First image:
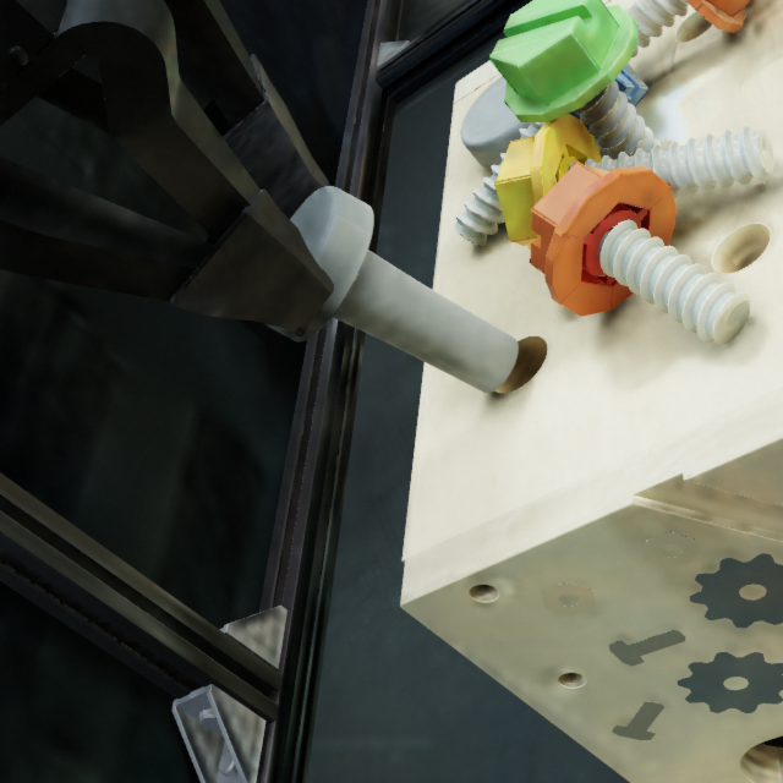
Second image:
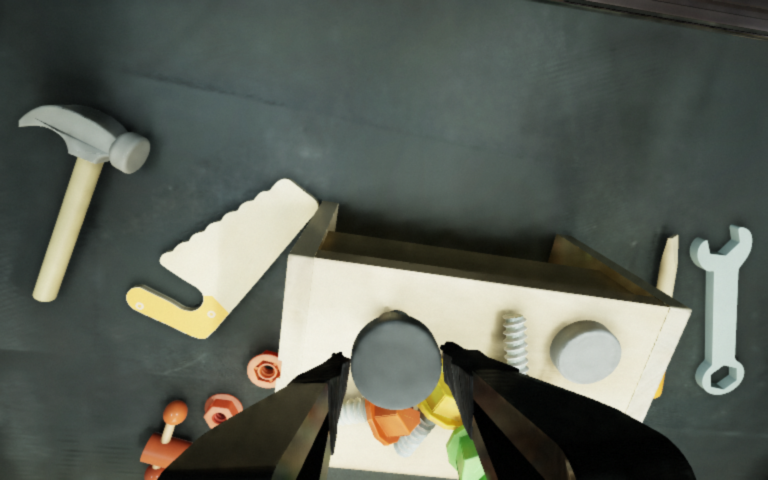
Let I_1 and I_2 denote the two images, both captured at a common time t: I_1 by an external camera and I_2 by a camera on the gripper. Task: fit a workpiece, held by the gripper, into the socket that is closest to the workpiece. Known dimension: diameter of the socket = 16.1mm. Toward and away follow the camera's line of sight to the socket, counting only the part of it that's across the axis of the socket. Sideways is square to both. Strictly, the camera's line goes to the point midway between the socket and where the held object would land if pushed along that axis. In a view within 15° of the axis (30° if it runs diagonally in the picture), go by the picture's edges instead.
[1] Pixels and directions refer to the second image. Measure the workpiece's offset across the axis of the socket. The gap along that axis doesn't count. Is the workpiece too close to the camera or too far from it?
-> Too close

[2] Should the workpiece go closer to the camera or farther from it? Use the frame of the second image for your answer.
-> Farther

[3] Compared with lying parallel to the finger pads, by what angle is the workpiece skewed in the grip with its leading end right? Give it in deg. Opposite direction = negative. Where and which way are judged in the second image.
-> 0

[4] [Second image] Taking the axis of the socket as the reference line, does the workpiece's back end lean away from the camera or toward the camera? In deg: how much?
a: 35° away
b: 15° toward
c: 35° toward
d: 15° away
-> b

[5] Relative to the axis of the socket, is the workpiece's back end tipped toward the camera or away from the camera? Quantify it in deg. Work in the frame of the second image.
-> Toward, 15°
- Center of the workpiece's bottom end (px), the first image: [499, 365]
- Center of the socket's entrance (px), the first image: [518, 364]
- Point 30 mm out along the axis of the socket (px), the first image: [435, 281]
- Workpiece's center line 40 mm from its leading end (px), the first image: [351, 284]
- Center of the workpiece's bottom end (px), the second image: [390, 325]
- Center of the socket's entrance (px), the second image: [395, 324]
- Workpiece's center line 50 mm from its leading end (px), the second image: [395, 361]
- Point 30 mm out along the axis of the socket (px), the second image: [400, 360]
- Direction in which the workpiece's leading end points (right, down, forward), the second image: [-0.03, -0.04, 1.00]
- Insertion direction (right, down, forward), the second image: [-0.04, -0.31, 0.95]
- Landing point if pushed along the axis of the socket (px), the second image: [389, 320]
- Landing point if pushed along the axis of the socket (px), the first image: [511, 377]

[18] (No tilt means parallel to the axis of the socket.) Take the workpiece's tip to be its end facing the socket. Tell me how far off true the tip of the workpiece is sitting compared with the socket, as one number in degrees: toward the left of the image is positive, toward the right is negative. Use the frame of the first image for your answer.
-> -15°

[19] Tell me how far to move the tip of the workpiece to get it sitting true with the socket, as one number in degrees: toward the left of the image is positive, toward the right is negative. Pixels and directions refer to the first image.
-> 15°
